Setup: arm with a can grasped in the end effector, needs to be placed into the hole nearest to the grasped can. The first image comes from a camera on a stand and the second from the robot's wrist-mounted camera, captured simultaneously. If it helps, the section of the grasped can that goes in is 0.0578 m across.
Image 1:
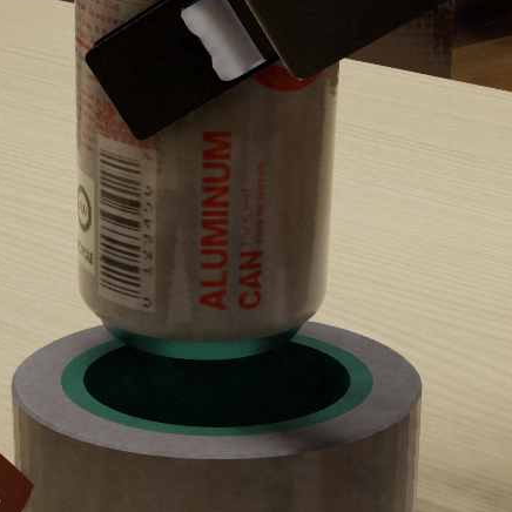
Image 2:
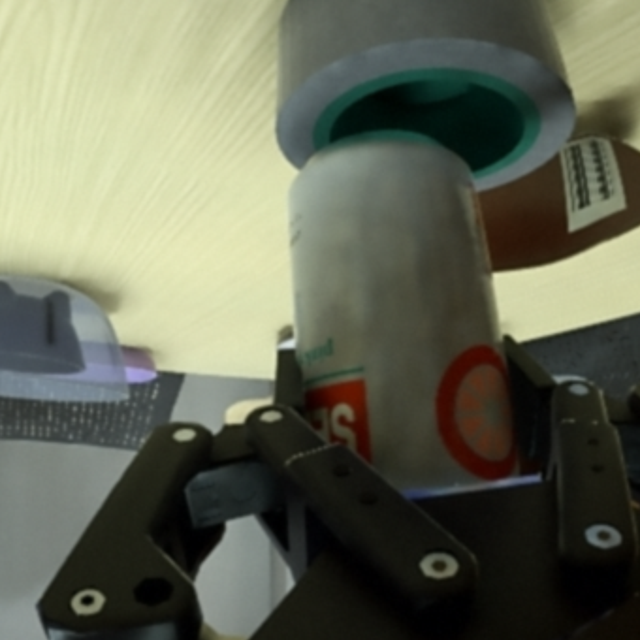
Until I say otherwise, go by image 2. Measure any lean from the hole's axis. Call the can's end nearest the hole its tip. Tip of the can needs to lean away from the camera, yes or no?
No

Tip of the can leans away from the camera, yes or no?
Yes

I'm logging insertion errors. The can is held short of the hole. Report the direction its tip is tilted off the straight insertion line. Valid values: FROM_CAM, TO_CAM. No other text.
FROM_CAM

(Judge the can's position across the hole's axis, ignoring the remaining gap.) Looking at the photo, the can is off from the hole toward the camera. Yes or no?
No

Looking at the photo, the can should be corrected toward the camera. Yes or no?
Yes

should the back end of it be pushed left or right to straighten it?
left

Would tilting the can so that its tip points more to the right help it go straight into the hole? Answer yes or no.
yes

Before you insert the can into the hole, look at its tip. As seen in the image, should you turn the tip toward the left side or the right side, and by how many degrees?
The right side, 4 degrees

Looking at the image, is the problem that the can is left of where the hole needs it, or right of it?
It's left of it.

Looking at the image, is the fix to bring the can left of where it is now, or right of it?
The fix is to bring it right.

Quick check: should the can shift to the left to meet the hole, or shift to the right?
It should shift to the right.
